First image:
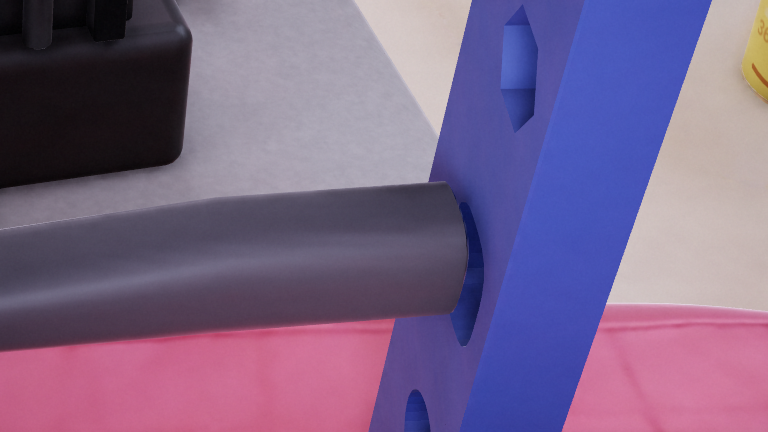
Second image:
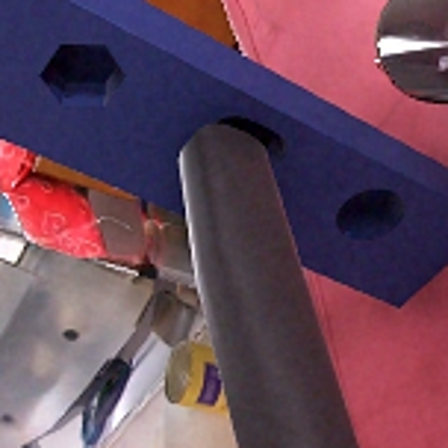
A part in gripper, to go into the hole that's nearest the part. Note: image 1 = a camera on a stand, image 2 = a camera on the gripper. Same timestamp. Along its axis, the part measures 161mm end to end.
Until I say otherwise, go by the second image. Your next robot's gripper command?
Swing the part's rear end 3° to the far side, pivoting on its leading end. Move the part 5.5 mm right and 3.3 mm to the far side. Then slide it straight in.
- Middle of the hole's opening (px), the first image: [463, 274]
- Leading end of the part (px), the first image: [449, 247]
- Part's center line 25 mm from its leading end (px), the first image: [325, 256]
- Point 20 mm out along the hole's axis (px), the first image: [363, 277]
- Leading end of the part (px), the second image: [222, 155]
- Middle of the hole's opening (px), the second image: [240, 152]
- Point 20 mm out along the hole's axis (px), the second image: [250, 200]
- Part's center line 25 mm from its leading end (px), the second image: [235, 215]
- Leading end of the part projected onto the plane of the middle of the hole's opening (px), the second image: [221, 147]
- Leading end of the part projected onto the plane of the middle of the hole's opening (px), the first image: [467, 247]
